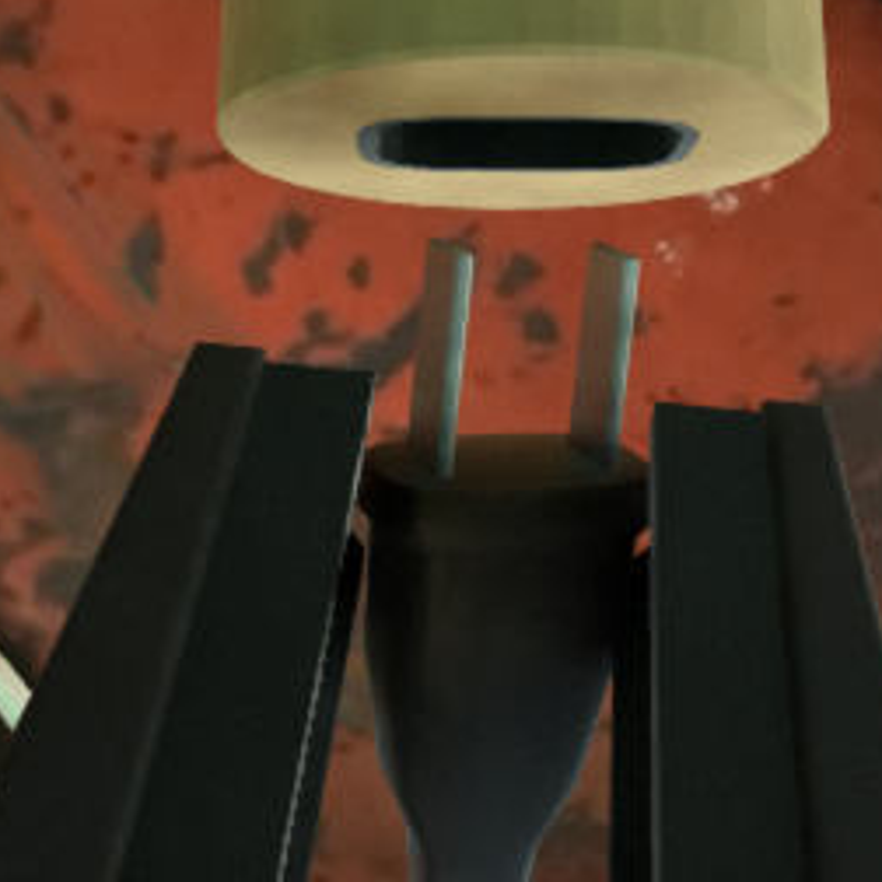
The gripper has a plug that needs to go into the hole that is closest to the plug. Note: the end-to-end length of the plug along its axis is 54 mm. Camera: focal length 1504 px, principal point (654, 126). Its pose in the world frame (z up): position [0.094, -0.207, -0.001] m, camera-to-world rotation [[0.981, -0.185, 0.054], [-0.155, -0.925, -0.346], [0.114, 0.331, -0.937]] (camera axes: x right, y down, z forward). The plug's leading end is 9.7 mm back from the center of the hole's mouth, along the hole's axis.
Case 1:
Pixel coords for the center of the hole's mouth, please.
(528, 146)
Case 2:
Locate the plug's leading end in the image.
(534, 246)
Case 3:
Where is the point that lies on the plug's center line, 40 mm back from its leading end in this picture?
(479, 769)
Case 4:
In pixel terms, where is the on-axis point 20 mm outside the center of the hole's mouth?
(530, 397)
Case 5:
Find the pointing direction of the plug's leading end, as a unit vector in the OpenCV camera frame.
[0.11, -0.99, -0.07]
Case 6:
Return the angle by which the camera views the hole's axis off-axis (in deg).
75 degrees
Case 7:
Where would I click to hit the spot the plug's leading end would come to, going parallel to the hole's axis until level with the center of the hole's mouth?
(533, 119)
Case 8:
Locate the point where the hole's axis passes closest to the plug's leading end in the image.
(529, 266)
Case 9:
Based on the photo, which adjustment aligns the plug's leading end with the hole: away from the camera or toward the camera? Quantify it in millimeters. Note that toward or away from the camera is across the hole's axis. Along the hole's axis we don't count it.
away, 8 mm
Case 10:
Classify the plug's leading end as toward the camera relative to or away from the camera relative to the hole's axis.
toward
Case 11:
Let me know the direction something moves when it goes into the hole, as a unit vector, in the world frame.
[0.16, 0.81, -0.57]
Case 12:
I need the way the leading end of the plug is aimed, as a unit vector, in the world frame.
[0.29, 0.93, -0.25]
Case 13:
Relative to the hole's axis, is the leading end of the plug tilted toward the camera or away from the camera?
toward
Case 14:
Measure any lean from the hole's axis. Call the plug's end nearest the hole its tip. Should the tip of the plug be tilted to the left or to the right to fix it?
The tip should be tilted to the left.
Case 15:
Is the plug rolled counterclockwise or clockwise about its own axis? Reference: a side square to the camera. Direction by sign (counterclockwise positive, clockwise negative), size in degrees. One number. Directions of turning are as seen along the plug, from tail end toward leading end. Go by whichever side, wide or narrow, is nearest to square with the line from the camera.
-25
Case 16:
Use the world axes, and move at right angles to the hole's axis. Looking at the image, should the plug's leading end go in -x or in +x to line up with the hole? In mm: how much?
-x, 1 mm
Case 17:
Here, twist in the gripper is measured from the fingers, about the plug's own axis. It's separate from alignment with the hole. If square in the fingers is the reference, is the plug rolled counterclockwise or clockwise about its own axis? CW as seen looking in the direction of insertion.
clockwise
